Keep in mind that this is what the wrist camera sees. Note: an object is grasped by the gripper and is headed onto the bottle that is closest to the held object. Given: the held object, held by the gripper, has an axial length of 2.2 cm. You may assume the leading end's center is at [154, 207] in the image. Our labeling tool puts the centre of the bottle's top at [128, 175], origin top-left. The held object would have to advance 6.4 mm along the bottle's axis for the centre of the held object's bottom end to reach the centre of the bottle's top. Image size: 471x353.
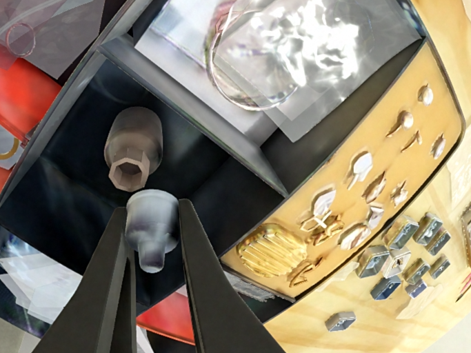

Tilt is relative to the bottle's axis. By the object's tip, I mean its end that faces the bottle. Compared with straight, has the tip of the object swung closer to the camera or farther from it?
closer
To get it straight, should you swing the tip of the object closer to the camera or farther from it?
farther
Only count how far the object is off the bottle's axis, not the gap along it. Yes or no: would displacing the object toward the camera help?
Yes
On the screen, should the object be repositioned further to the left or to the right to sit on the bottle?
It should be repositioned further to the left.
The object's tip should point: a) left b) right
b
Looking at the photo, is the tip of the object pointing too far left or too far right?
It's pointing too far left.
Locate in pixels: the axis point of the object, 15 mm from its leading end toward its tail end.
[152, 247]
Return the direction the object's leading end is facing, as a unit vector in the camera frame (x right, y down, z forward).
[-0.04, -0.55, 0.83]
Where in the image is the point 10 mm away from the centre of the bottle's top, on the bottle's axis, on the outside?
[124, 193]
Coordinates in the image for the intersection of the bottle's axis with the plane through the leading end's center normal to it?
[125, 186]
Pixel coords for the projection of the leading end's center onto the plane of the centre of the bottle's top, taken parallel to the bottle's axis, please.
[154, 195]
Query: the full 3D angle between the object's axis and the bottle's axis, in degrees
12 degrees
